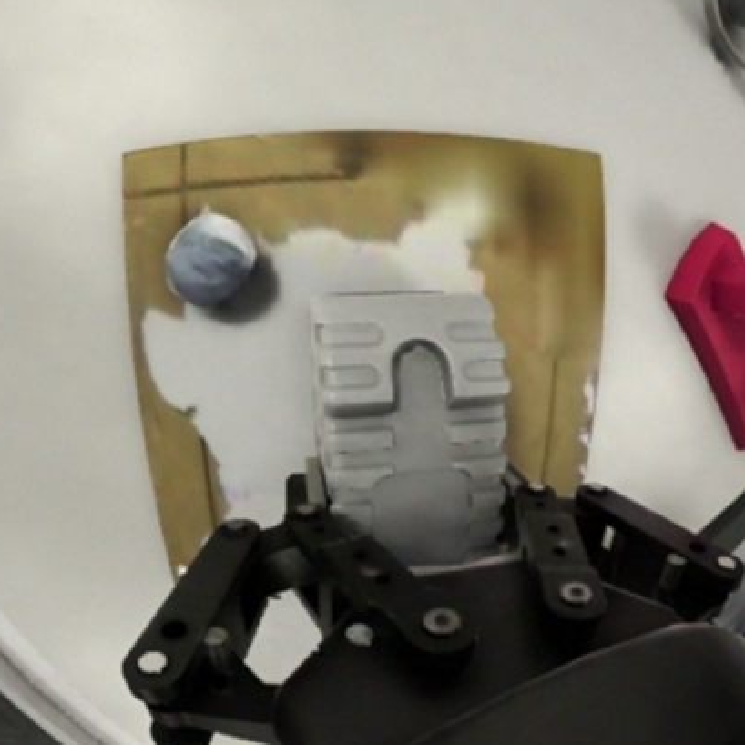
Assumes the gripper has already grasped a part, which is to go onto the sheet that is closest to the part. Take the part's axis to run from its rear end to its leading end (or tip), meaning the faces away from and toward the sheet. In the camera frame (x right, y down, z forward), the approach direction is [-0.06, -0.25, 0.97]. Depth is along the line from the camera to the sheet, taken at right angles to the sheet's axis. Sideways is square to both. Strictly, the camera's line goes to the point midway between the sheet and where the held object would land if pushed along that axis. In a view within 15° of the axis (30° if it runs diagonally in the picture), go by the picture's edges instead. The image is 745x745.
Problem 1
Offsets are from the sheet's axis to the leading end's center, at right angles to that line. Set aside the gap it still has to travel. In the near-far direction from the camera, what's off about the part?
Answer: It's too near the camera.

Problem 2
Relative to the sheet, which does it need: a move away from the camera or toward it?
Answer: away

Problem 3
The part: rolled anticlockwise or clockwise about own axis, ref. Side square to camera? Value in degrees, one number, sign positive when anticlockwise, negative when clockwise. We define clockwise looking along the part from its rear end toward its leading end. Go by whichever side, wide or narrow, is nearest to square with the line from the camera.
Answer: -23

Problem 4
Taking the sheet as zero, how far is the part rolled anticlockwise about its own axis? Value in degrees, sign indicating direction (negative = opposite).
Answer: 1
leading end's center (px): (385, 466)
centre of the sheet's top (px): (388, 477)
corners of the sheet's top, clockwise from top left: (119, 144), (602, 153), (537, 661), (205, 696)
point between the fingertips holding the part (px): (394, 471)
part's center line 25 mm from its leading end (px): (398, 494)
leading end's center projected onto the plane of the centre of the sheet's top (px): (381, 457)
